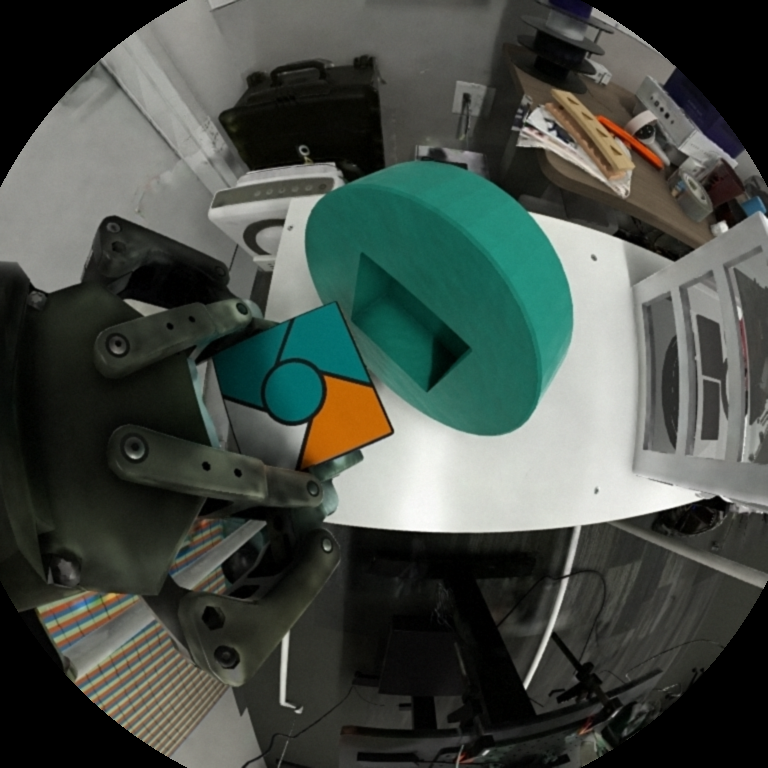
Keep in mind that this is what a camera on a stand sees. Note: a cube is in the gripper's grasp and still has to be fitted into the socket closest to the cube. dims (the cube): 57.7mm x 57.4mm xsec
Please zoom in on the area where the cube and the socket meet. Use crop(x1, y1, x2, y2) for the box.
crop(140, 200, 550, 610)
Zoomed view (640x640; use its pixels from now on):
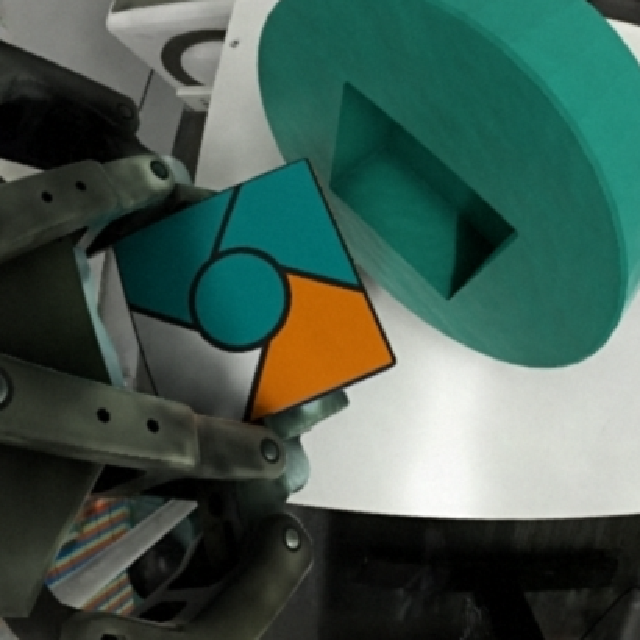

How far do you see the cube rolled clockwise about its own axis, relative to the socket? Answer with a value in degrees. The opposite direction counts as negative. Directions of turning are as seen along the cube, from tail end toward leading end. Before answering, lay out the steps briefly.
Across its leading end, its midline runs from (316, 197) to (390, 368)
Matched to the socket, that would run from (316, 197) to (390, 368)
So it's rolled about 0°
Answer: 0

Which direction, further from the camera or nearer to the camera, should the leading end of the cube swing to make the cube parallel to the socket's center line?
Further

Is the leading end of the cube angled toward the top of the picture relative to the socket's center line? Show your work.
Leading end at (351, 279)
50 mm back along its center line: (199, 343)
If it were straight, that would be at (227, 397)
The difference has a component of 59.3 px toward the top of the picture
At about 3.45 px/mm, that's 59.3 / 3.45 = 17.2 mm
Its tail end leans asin(17.2 / 50) = 20° that way, so its leading end points toward the bottom of the picture
Answer: No
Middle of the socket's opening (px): (404, 205)
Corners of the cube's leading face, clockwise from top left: (307, 154), (399, 364), (384, 371), (322, 227)
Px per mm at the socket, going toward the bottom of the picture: 3.2
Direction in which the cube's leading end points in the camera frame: [0.91, -0.38, 0.13]

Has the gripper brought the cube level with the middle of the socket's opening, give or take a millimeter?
No
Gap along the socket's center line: 28.2 mm
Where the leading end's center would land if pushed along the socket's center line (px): (413, 222)
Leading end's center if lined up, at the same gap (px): (340, 262)
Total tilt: 24°
